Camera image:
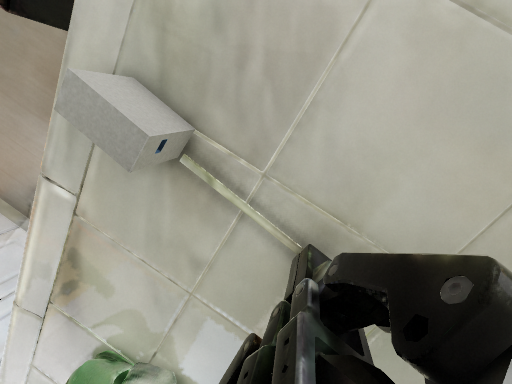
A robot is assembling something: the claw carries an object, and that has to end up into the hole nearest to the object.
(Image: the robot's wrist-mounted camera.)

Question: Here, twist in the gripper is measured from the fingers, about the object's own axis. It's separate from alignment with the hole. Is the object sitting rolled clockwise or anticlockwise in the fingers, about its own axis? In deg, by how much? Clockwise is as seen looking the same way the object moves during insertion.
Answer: Can't tell exactly from this view: probably between 25° clockwise and 25° anticlockwise. A closer look or another angle would help.
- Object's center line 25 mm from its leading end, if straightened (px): (216, 186)
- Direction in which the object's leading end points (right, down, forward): [-0.78, -0.62, -0.02]
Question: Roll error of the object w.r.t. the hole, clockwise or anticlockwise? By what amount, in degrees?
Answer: Unclear from this view: somewhere between 8° clockwise and 41° anticlockwise. I'd look again from closer, or from another side.
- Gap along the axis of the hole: 9.2 mm
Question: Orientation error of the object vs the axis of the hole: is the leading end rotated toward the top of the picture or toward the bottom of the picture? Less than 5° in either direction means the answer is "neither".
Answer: neither
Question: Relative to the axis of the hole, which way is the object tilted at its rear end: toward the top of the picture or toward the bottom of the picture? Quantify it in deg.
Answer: Up, 1°
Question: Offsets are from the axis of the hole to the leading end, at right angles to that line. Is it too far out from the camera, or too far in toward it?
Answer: Too far out from the camera, 8.6 mm.
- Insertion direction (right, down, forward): [-0.77, -0.64, 0.02]
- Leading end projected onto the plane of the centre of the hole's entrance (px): (169, 146)
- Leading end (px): (182, 157)
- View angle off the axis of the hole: 68°
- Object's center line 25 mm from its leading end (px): (217, 185)
